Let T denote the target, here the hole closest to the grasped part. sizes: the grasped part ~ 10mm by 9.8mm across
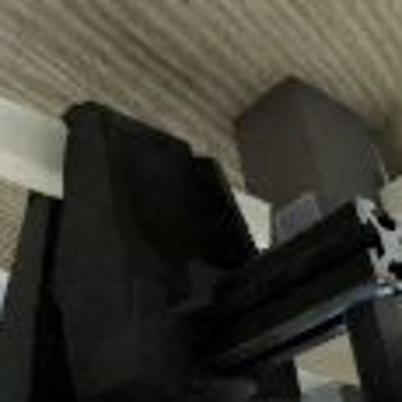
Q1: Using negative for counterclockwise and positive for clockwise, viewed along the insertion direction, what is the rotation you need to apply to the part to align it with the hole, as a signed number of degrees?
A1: -15.0°
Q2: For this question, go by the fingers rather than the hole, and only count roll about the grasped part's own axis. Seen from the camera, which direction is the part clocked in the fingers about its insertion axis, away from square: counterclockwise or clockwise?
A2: clockwise
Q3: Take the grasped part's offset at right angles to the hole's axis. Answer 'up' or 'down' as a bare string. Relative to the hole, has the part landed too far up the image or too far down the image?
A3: down
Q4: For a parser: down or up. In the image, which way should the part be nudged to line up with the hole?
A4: up
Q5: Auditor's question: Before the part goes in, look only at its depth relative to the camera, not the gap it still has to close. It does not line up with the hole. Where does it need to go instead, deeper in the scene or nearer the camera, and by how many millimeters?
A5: Deeper in the scene, 2.9 mm
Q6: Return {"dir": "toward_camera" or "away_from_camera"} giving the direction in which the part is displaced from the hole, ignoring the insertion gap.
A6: {"dir": "toward_camera"}
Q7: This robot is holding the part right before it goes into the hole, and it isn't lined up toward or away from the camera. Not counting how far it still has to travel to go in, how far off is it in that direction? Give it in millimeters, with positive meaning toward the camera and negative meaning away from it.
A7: +2.9 mm
